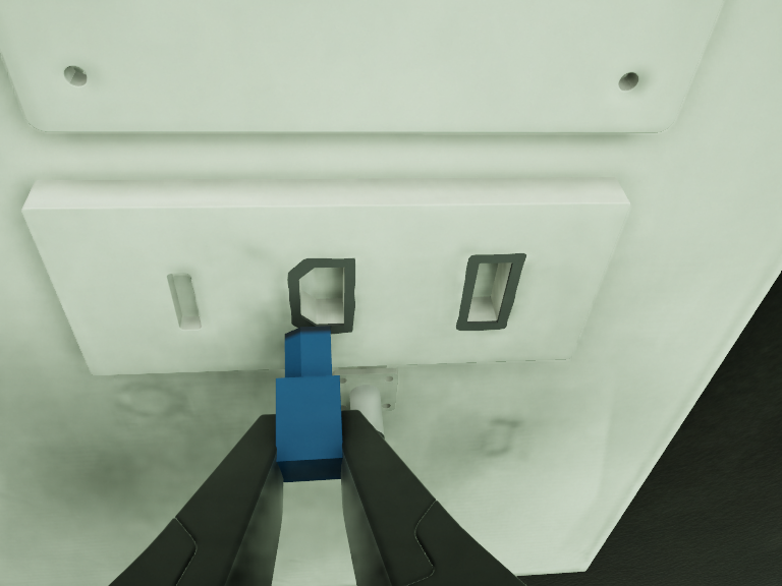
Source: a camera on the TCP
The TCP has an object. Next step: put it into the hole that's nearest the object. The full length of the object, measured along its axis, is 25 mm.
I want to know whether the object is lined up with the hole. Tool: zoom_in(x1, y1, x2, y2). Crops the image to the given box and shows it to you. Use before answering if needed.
zoom_in(120, 160, 460, 500)
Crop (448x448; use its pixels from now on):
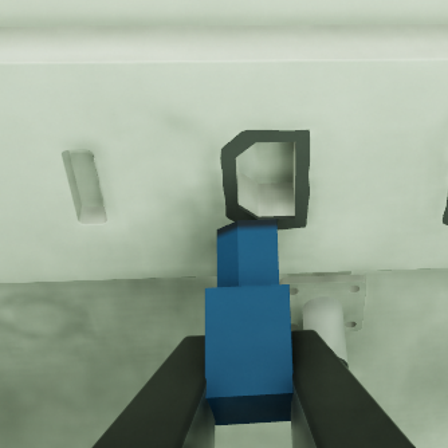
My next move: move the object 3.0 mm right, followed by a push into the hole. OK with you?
Not yet. Tilt the object's tail end 19.3 deg to the near side, pivoting on its leading end. Then make that move, and slide it straight in.
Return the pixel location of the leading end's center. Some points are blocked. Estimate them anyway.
(248, 241)
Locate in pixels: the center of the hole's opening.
(266, 182)
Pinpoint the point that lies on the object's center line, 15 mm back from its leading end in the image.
(250, 338)
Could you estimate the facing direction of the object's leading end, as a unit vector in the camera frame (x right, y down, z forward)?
[-0.07, -0.90, 0.42]
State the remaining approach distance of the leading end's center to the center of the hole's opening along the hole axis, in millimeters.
12.9 mm
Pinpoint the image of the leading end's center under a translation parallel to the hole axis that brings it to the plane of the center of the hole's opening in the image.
(248, 181)
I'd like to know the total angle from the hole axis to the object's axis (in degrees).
19.3
